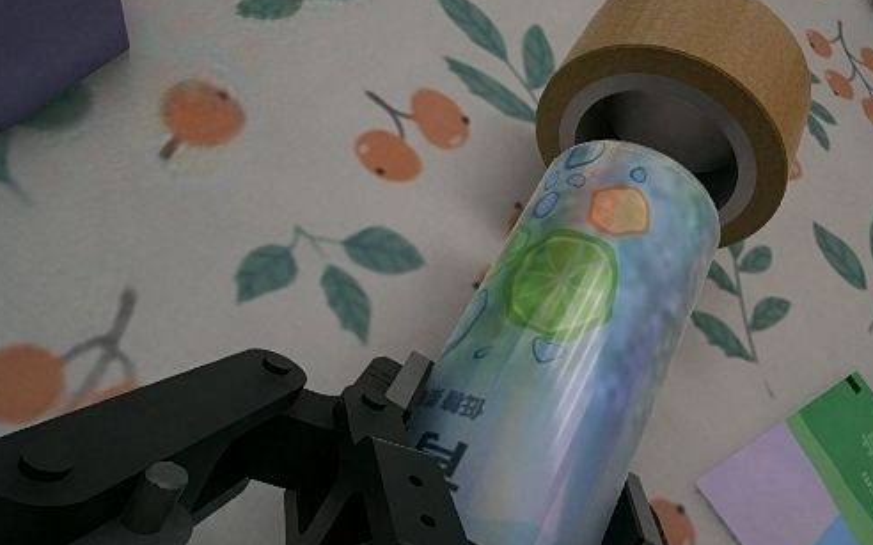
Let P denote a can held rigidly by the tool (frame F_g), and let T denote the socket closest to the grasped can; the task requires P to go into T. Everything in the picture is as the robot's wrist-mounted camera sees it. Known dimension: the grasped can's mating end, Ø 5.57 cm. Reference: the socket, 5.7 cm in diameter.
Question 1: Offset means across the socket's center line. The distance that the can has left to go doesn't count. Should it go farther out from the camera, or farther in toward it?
Farther out from the camera, 9.2 mm.

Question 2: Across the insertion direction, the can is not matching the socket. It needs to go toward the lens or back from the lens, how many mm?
Back from the lens, 9.2 mm.

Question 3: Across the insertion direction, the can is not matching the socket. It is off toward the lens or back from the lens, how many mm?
Toward the lens, 9.2 mm.

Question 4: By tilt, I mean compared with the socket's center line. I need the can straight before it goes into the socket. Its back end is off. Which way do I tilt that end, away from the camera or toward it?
Toward the camera.

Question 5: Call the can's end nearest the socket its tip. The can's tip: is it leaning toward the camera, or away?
toward
